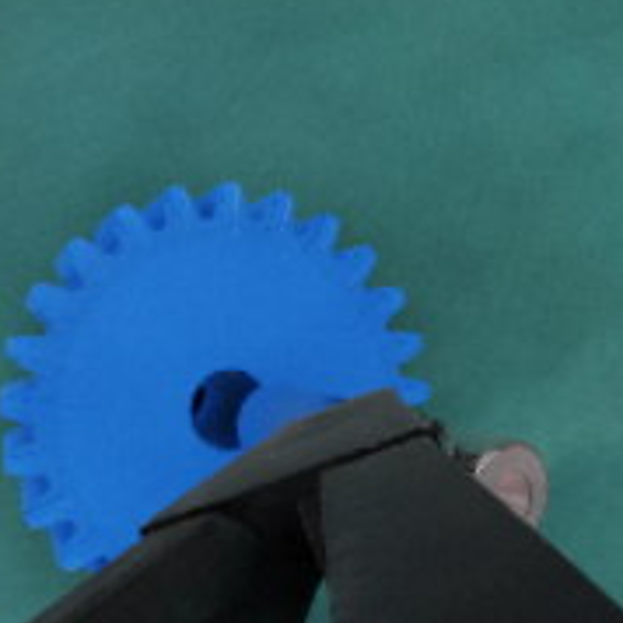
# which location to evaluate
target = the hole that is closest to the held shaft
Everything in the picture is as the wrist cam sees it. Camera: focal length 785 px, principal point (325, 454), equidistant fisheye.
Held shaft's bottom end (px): (271, 422)
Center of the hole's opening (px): (230, 410)
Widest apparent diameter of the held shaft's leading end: 80 px
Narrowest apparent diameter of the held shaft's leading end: 69 px
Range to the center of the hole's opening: 13.9 cm
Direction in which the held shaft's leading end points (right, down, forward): [-0.53, -0.19, 0.83]
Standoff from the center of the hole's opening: 0.0218 m
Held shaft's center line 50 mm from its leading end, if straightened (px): (449, 481)

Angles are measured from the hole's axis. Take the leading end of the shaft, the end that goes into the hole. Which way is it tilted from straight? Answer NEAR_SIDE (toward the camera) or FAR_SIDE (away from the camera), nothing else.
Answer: NEAR_SIDE

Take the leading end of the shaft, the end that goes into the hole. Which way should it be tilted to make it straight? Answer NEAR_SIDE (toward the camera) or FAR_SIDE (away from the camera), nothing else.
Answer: FAR_SIDE
